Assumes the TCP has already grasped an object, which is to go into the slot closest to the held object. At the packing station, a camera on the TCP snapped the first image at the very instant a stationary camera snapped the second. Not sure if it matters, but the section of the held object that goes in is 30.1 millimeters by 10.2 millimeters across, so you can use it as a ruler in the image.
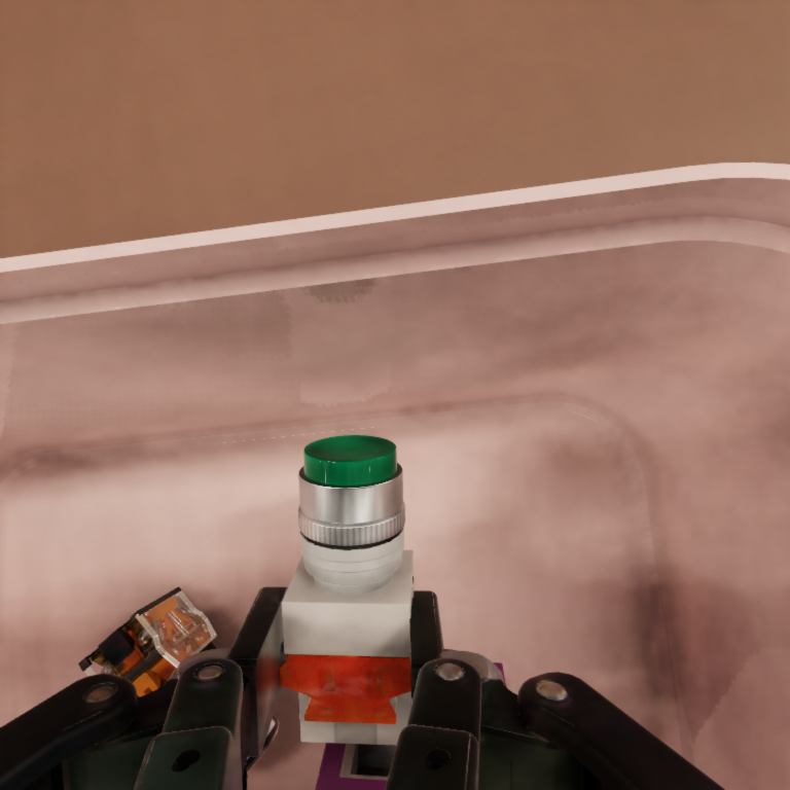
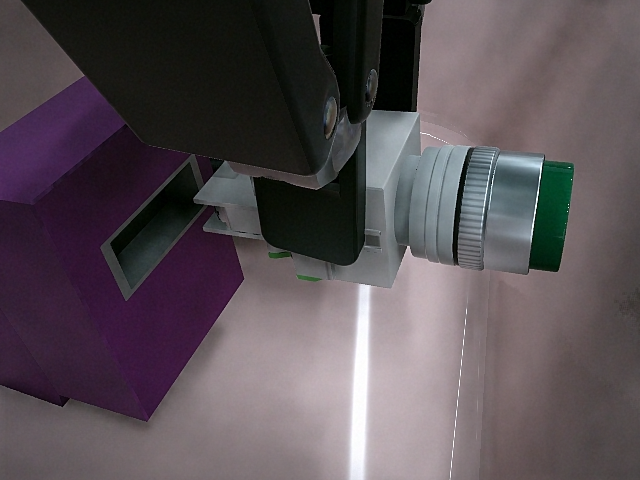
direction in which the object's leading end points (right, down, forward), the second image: [-0.93, -0.13, 0.35]

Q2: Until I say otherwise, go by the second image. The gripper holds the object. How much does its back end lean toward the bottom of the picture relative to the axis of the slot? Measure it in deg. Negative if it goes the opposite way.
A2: 0
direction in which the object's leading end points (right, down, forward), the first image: [0.01, 0.98, 0.20]
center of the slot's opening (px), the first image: [413, 756]
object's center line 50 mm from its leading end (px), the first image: [353, 565]
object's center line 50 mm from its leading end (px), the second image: [416, 201]

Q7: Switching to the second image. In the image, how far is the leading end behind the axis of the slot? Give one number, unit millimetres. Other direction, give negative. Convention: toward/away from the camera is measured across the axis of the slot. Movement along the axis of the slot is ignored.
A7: +9.4
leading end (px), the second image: [226, 180]
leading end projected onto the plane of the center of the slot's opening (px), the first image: [358, 764]
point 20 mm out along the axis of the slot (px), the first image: [414, 696]
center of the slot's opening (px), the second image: [161, 222]

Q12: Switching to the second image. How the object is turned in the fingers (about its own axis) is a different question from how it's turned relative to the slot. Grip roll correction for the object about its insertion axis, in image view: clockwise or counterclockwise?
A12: counterclockwise

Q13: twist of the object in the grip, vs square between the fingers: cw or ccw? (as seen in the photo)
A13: cw
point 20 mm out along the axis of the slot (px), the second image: [230, 233]

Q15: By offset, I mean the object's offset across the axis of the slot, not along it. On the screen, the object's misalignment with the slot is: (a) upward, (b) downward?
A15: (a) upward
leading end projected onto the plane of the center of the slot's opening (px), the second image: [189, 176]

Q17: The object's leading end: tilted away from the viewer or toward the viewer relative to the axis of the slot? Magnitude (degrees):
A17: toward, 1 degree

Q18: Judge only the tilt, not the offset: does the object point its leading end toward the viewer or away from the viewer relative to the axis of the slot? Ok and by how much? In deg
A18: toward, 1 degree

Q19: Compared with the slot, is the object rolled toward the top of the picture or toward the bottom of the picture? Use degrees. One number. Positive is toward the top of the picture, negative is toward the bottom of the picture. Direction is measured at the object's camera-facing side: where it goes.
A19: -1
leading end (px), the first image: [358, 729]
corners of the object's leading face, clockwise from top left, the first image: [308, 714], [412, 718], [411, 746], [300, 742]
